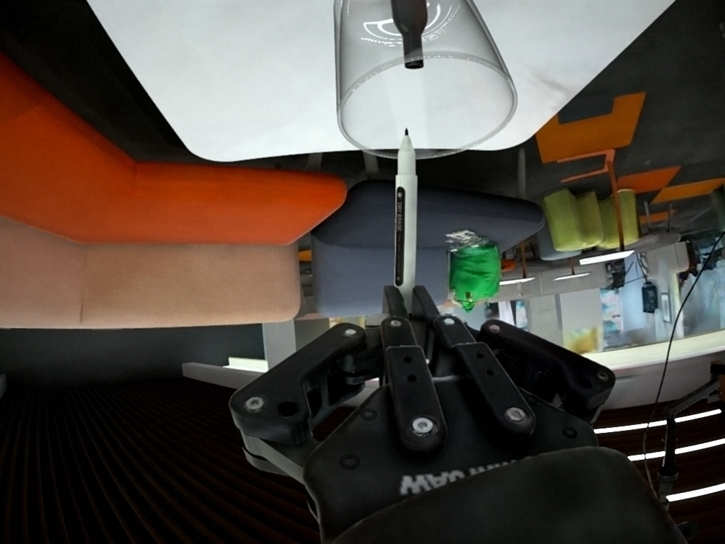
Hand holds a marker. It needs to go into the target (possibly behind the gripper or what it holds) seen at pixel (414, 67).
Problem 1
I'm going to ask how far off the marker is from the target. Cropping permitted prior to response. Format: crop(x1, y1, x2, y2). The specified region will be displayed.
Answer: crop(320, 30, 510, 220)
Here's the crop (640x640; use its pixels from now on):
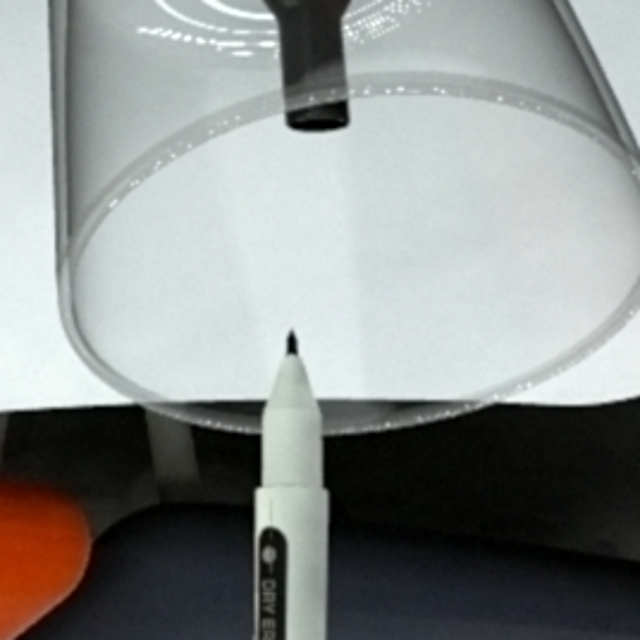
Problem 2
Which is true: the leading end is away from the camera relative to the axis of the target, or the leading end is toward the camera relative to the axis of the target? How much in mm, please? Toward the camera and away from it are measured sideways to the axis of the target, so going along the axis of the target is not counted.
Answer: toward, 6.2 mm
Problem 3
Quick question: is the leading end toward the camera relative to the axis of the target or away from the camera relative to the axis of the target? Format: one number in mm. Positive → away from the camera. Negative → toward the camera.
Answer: -6.2
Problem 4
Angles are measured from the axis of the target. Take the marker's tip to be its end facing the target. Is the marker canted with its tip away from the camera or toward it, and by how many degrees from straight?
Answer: Tip away from the camera, 12°
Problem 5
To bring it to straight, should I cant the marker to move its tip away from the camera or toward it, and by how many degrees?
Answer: Tip toward the camera, 12°
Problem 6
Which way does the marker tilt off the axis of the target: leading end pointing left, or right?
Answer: right
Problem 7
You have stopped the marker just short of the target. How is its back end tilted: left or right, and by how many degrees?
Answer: Left, 3°
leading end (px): (291, 326)
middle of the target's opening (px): (318, 125)
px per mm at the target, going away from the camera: 1.5
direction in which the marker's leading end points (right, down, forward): [0.01, -0.99, -0.15]
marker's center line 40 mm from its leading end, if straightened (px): (304, 581)
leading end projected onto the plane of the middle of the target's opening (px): (276, 117)
